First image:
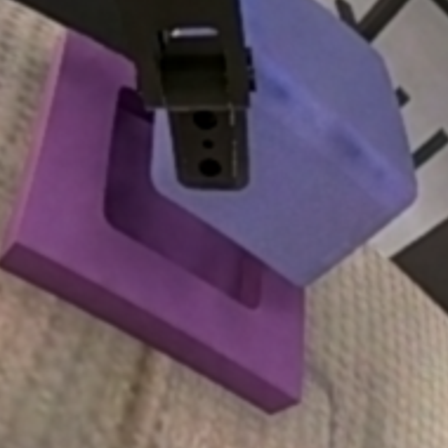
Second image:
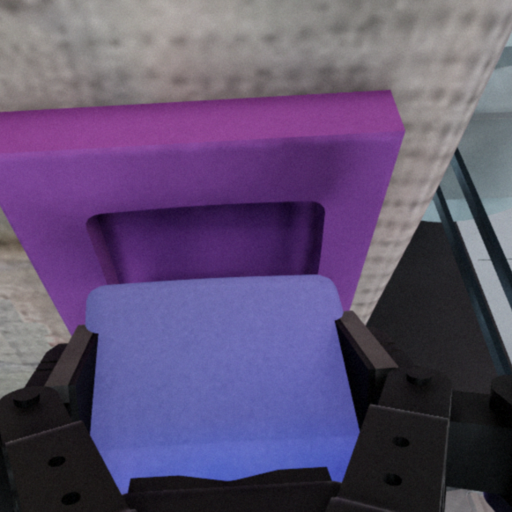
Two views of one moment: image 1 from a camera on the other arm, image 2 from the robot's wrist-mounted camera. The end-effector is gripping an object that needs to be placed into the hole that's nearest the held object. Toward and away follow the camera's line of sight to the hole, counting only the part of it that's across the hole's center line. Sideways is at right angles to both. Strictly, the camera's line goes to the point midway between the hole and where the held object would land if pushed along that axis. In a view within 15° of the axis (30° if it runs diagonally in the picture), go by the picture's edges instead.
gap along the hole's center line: 19.6 mm
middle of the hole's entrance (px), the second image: (212, 273)

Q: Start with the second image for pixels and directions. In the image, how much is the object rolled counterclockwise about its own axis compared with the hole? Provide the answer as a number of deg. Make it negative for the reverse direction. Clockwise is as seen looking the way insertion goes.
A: -2.0

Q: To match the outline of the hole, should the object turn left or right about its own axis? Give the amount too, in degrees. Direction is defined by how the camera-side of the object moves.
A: left, 2.0°

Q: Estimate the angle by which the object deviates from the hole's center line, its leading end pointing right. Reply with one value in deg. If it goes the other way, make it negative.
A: -0.6

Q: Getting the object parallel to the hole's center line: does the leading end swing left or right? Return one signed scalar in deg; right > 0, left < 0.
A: 0.6
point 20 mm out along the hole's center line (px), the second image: (214, 326)
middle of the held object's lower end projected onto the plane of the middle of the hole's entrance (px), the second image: (212, 281)
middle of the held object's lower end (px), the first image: (233, 166)

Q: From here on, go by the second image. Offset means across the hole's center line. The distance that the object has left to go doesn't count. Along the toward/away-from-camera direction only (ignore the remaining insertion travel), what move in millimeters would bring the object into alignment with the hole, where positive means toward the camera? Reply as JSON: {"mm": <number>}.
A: {"mm": 5.0}

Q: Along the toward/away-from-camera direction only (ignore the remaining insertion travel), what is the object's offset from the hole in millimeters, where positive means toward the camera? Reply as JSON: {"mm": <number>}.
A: {"mm": -5.0}
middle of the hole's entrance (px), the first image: (192, 188)
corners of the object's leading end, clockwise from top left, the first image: (159, 56), (298, 151), (303, 294), (144, 187)
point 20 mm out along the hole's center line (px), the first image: (223, 158)
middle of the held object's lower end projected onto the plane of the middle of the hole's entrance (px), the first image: (202, 195)
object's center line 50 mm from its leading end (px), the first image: (323, 73)
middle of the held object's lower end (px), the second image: (214, 332)
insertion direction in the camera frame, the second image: [-0.04, -0.79, 0.61]

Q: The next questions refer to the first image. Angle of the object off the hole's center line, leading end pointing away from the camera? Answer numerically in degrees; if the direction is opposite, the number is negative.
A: -0.5

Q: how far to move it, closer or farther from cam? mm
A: closer, 2.4 mm

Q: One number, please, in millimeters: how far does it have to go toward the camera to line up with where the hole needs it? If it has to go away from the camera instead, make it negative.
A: +2.4 mm
